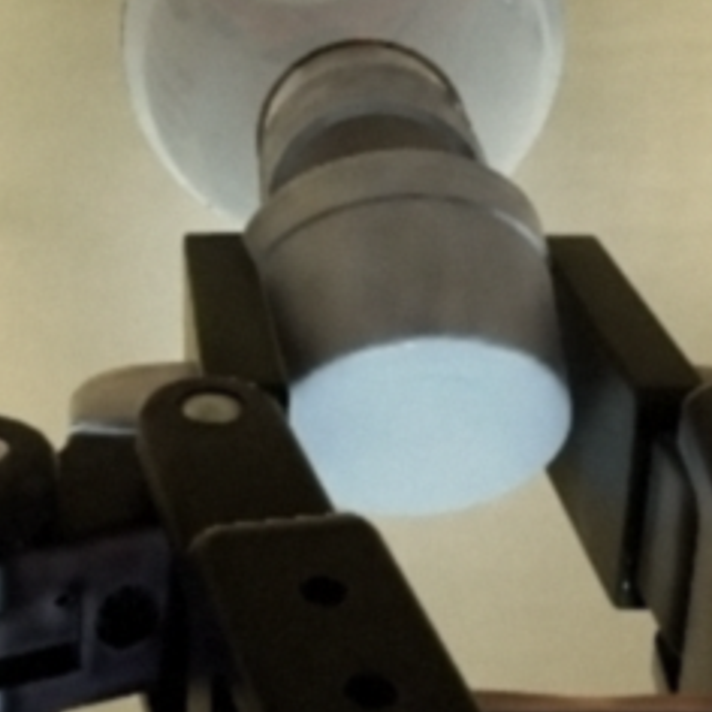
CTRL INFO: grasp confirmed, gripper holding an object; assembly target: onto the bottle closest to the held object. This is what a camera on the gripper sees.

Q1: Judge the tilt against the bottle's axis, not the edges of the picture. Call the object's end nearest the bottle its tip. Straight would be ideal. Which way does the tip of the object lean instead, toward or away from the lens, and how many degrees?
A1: Toward the lens, 23.6°
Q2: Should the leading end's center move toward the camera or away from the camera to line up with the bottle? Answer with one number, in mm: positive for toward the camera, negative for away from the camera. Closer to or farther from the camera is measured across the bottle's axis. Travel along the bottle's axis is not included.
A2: 0.9
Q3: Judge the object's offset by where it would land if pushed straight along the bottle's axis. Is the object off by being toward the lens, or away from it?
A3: Away from the lens, 0.9 mm.
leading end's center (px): [387, 255]
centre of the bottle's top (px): [376, 201]
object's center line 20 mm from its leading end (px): [414, 408]
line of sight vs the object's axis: 49.0°
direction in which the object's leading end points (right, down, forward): [0.01, -0.66, 0.75]
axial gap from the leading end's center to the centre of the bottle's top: 12.9 mm
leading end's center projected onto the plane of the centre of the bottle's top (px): [376, 209]
